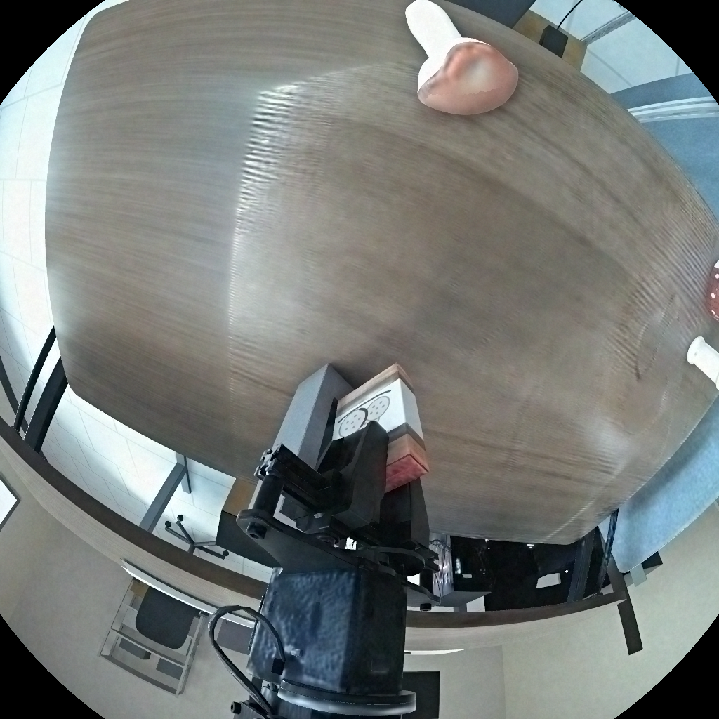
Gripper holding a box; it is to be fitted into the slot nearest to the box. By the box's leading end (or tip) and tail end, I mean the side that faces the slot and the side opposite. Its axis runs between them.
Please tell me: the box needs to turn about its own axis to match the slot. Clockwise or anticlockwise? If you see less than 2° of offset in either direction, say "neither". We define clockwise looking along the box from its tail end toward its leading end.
neither
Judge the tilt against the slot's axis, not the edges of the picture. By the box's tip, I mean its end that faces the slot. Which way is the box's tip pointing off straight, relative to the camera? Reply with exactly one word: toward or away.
toward
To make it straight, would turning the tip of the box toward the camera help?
No
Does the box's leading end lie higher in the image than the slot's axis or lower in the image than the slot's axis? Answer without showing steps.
lower
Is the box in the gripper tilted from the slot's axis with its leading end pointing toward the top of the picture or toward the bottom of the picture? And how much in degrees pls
down, 1°
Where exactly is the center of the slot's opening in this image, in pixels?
(333, 446)
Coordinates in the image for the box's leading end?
(340, 447)
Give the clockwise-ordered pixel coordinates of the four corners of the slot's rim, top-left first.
(333, 396), (350, 412), (333, 511), (308, 495)
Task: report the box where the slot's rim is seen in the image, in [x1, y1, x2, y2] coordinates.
[308, 396, 350, 511]
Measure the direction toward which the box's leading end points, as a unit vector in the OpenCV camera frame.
[-0.78, 0.54, 0.32]
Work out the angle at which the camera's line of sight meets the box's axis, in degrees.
59°
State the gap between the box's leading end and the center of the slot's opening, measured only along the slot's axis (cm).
0.40 cm
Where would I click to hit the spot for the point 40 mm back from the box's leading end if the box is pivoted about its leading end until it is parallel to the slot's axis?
(399, 416)
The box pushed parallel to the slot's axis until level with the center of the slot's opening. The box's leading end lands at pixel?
(335, 450)
